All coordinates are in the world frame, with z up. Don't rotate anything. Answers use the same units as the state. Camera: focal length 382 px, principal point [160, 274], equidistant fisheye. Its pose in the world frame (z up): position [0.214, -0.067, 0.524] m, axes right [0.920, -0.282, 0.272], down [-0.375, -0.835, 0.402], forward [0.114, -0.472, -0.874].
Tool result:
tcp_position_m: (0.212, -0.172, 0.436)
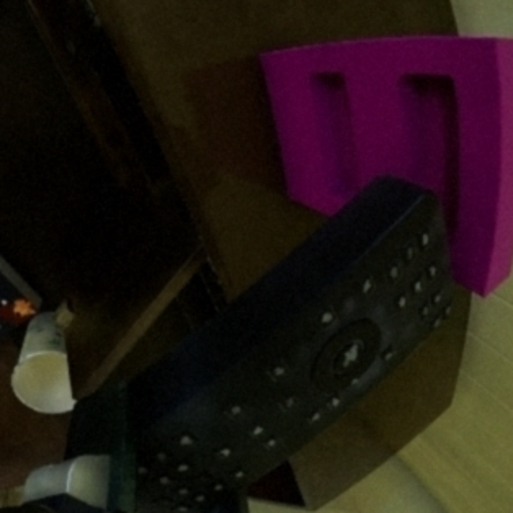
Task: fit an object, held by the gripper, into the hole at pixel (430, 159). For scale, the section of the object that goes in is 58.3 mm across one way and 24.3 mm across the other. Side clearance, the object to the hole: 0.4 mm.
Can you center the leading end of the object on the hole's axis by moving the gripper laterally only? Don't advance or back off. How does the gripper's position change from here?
(0.000, 0.025, -0.007)
